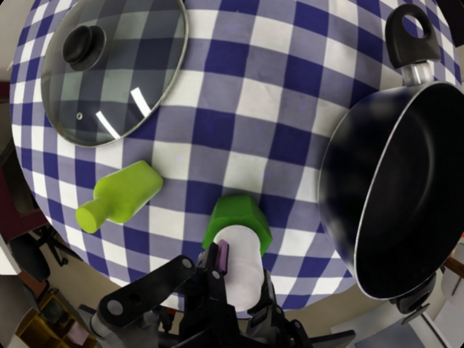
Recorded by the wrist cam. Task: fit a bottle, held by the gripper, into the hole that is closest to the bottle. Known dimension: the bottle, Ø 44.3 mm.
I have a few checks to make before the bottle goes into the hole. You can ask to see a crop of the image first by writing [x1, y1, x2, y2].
[190, 190, 320, 320]
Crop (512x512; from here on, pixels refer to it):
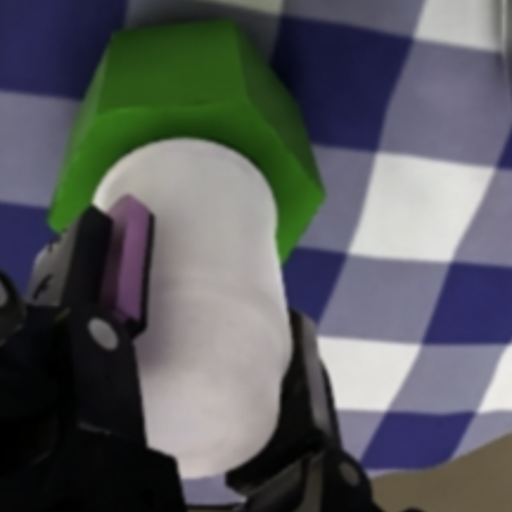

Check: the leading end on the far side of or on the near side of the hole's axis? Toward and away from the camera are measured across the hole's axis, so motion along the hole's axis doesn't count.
near side

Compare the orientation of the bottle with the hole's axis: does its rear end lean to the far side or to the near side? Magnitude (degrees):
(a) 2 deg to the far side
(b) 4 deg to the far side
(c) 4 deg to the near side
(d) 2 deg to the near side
c

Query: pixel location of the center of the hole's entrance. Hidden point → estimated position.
(185,213)

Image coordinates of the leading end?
(183,220)

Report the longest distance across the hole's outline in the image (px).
181 px

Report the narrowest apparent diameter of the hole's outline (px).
146 px

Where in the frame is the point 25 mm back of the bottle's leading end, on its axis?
(184,279)

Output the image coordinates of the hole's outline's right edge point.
(276,211)

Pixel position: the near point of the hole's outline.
(184,134)

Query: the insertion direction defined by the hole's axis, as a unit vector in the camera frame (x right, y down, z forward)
[0.02, -0.25, 0.97]

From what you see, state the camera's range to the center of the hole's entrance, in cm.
19.6 cm

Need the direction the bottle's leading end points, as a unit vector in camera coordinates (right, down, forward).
[0.01, -0.18, 0.98]

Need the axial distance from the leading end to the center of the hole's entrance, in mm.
6 mm

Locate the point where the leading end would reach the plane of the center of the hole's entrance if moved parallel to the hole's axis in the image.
(183,206)
